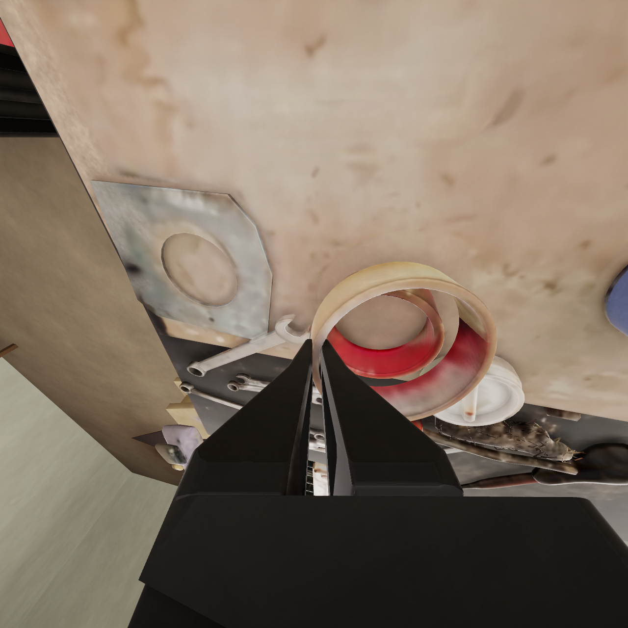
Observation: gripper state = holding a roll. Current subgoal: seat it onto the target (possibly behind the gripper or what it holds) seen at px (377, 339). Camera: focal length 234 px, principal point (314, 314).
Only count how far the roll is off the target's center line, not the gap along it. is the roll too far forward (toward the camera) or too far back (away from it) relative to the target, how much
too far forward, 17.2 mm
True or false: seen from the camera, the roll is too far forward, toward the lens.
True
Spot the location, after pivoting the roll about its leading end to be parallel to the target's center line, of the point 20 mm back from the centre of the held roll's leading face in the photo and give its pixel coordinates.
(388, 363)
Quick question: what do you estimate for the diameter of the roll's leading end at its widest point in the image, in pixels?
160 px
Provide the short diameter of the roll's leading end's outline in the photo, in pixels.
126 px
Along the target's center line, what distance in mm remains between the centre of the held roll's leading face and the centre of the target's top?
16.2 mm
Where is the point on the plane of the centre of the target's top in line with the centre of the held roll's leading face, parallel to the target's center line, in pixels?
(386, 318)
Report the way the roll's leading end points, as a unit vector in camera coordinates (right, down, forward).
[0.01, -0.48, 0.88]
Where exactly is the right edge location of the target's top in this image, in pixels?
(444, 340)
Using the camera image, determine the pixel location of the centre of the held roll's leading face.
(387, 336)
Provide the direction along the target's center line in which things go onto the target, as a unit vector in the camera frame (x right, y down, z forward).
[0.21, -0.59, 0.78]
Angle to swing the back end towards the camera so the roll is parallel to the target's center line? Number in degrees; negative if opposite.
-6.1
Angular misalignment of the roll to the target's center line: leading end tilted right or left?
Left
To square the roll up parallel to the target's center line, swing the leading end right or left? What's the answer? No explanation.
Right
